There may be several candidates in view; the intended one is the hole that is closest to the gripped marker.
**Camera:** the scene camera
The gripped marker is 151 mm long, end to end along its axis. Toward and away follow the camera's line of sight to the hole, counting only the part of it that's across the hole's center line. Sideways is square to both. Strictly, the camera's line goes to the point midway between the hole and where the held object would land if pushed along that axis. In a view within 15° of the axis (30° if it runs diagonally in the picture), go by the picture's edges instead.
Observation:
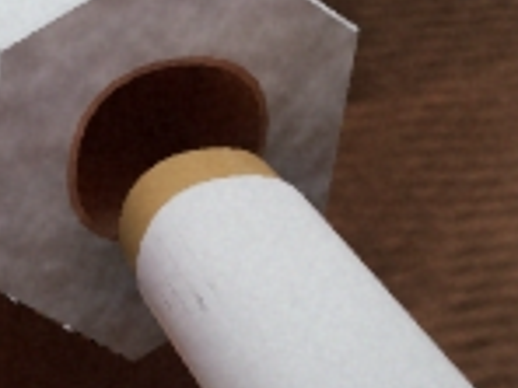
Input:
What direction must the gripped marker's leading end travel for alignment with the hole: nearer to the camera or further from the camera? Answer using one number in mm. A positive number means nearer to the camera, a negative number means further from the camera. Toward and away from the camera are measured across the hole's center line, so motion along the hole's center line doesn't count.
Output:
4.4

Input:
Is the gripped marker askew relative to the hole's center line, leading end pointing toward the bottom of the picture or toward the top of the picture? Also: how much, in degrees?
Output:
up, 7°

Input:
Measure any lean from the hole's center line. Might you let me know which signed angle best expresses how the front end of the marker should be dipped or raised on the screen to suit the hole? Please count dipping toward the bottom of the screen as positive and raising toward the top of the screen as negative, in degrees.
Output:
+7°

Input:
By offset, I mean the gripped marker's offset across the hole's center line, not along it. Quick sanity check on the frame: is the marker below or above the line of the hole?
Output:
Below

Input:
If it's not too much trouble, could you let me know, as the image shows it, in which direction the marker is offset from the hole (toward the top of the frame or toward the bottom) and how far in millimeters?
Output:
Toward the bottom of the frame, 2.2 mm

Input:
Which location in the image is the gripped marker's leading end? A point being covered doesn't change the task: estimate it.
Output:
[194, 208]

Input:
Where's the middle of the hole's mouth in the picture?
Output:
[169, 150]

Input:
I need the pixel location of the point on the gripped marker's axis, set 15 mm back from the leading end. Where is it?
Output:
[276, 316]

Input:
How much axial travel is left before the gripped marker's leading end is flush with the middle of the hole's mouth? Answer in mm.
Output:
1.9 mm

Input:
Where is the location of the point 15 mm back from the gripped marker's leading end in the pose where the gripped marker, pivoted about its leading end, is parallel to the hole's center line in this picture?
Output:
[291, 299]

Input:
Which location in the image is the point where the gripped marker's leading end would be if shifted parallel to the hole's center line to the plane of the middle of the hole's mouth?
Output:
[182, 197]

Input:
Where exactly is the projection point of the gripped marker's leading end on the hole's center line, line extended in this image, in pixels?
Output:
[181, 161]

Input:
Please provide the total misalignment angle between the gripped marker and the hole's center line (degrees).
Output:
7°
